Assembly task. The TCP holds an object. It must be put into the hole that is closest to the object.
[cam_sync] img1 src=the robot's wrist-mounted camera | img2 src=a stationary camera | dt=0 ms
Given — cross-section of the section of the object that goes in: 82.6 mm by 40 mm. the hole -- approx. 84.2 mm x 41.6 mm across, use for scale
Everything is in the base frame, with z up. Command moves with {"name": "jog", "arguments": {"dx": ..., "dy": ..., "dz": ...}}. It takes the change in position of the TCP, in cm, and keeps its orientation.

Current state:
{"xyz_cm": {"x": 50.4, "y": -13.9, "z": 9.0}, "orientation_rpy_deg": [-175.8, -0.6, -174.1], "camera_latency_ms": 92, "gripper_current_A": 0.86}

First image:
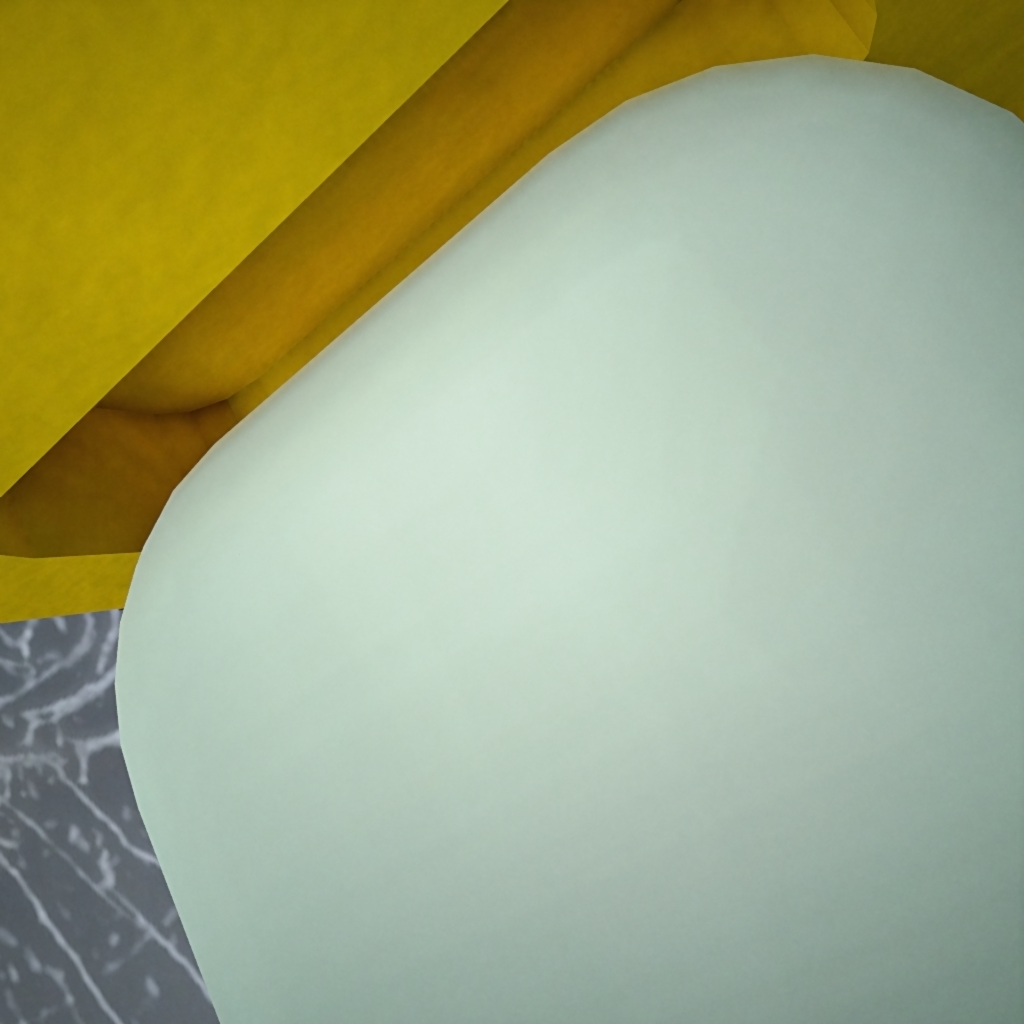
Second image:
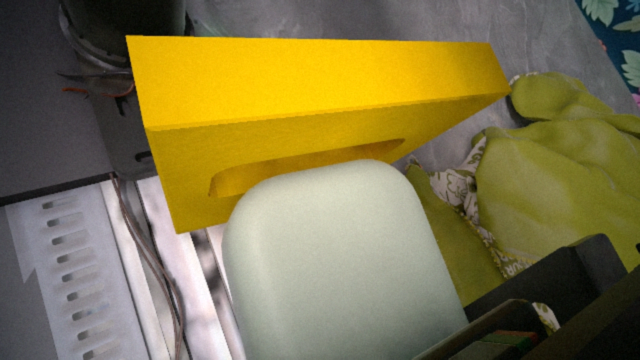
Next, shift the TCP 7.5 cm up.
{"name": "jog", "arguments": {"dx": 0.0, "dy": 0.0, "dz": 7.5}}
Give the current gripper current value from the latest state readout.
0.86 A
